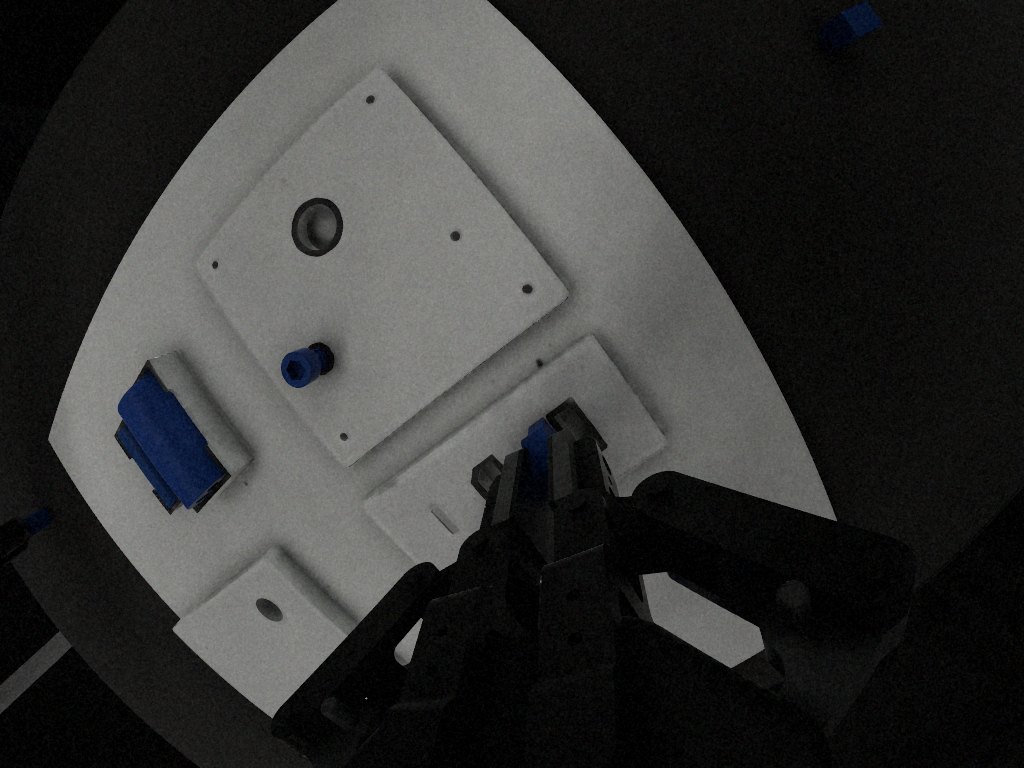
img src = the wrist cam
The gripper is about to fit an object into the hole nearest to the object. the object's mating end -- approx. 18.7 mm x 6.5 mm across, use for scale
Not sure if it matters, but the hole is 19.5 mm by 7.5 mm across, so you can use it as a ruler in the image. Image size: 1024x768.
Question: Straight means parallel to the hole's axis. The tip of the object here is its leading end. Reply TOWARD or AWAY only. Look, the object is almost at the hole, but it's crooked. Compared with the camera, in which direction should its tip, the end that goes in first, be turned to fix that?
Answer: AWAY
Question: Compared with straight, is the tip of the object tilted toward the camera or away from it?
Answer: The tip is tilted 6.5° toward the camera.
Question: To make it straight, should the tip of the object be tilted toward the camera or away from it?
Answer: The tip should be tilted 6.5° away from the camera.
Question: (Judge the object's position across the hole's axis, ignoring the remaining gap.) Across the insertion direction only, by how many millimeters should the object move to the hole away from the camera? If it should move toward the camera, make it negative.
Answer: -0.9 mm
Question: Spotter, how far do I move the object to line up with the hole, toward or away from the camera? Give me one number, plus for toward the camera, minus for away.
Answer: +0.9 mm
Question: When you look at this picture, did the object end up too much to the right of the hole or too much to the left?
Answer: left
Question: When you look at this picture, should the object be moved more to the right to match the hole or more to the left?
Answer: right
